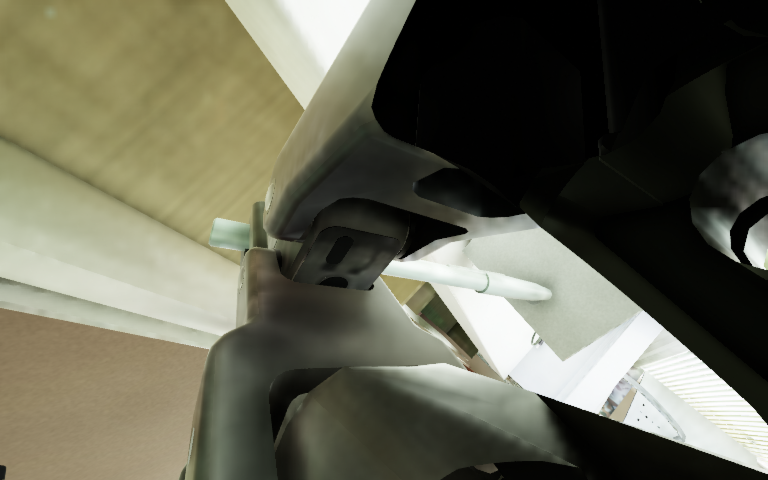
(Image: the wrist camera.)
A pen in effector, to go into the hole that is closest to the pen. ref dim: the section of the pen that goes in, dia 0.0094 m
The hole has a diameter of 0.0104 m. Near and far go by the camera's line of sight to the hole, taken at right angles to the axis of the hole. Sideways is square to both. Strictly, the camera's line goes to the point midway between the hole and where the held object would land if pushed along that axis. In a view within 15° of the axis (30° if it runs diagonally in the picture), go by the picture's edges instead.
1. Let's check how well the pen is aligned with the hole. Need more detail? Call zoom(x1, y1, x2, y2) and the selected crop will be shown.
zoom(490, 230, 590, 330)
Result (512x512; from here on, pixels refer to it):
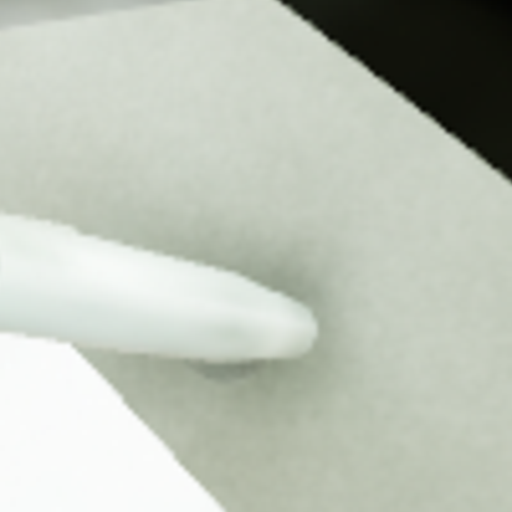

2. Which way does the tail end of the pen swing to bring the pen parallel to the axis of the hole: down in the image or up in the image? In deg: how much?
20° down

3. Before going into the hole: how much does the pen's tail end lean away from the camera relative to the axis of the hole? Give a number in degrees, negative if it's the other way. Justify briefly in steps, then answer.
Leading end at (288, 329)
30 mm back along its center line: (101, 294)
If it were straight, that would be at (188, 378)
The difference has a component of 37.2 px away from the camera
At about 10.37 px/mm, that's 37.2 / 10.37 = 3.6 mm
Its tail end leans asin(3.6 / 30) = 7° that way, so its leading end points towards the camera
So: +7

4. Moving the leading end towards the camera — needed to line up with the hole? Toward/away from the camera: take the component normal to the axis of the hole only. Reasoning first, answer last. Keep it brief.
Leading end at (288, 329), hole at (220, 334)
Gap along the axis ≈ 1.9 mm
Pushed straight in, it lands at (293, 326)
Its miss has a component of 66.4 px towards the camera
Scale that way ≈ 9.35 px/mm
Offset = 66.4 / 9.35 = 7.1 mm
So: No
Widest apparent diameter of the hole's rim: 106 px
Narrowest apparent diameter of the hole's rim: 90 px
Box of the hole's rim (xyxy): [170, 286, 272, 382]
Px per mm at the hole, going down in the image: 9.9
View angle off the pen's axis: 32°
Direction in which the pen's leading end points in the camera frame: [0.86, 0.20, 0.47]
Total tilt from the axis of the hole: 21°
